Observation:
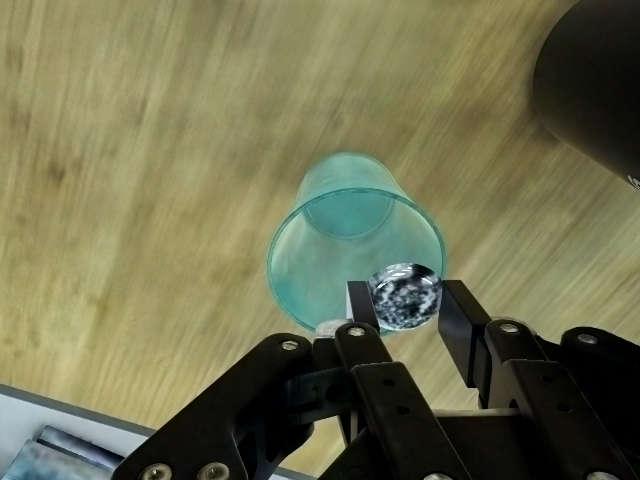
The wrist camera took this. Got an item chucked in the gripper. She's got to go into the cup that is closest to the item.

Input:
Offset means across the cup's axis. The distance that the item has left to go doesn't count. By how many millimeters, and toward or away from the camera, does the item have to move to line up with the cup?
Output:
4.6 mm away from the camera.
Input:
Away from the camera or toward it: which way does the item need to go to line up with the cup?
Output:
away
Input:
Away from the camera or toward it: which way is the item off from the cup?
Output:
toward
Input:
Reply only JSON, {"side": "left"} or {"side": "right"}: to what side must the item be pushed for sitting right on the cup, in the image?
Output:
{"side": "left"}
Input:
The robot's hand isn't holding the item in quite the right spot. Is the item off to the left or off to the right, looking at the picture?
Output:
It's off to the right.
